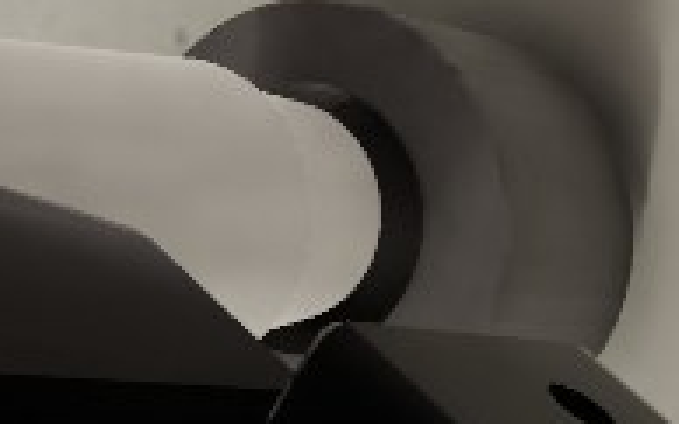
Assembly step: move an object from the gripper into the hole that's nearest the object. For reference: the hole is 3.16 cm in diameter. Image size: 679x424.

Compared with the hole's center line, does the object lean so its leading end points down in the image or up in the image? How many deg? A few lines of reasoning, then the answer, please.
Leading end at [287, 209]
30 mm back along its center line: [141, 211]
If it were straight, that would be at [141, 194]
The difference has a component of 16.6 px down in the image
At about 10.06 px/mm, that's 16.6 / 10.06 = 1.7 mm
Its tail end leans asin(1.7 / 30) = 3° that way, so its leading end points up in the image
So: 3° up
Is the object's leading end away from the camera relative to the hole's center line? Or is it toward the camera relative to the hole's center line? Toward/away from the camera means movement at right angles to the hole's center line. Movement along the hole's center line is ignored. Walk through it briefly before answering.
Leading end at [287, 209], hole at [300, 217]
Gap along the axis ≈ 13.5 mm
Pushed straight in, it lands at [345, 215]
Its miss has a component of 44.2 px toward the camera
Scale that way ≈ 7.61 px/mm
Offset = 44.2 / 7.61 = 5.8 mm
So: Toward
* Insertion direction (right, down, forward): [0.60, 0.19, 0.78]
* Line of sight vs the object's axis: 29°
